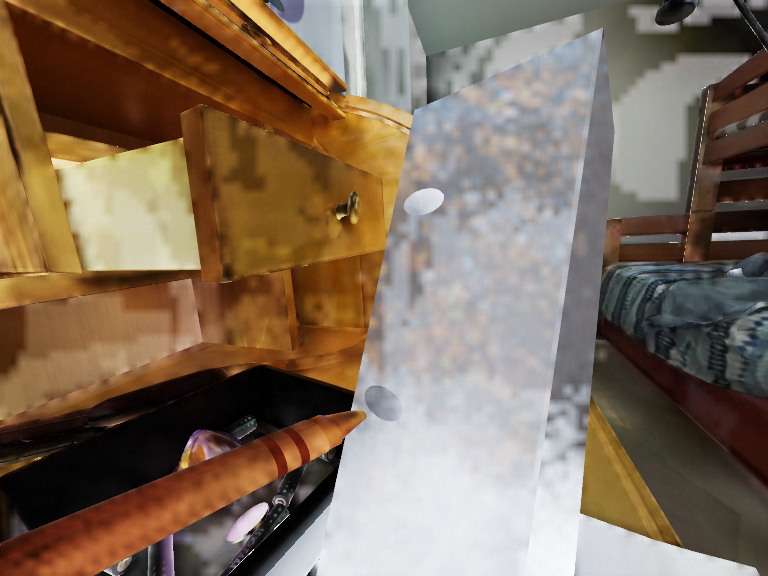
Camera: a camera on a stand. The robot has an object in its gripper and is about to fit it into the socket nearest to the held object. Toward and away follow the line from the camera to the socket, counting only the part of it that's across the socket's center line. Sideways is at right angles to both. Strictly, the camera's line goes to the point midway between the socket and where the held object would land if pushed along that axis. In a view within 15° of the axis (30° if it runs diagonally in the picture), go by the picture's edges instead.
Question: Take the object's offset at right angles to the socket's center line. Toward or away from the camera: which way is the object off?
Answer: Away from the camera
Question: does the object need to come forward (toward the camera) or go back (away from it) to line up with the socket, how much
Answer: forward, 4.5 mm
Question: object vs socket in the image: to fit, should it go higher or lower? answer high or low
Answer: high
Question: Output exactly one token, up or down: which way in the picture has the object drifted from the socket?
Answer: down
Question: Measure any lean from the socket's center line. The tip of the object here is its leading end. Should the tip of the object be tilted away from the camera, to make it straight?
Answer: Yes
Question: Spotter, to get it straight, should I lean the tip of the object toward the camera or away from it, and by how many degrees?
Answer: Away from the camera, 7°
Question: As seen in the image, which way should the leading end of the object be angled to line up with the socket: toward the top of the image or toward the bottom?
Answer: bottom
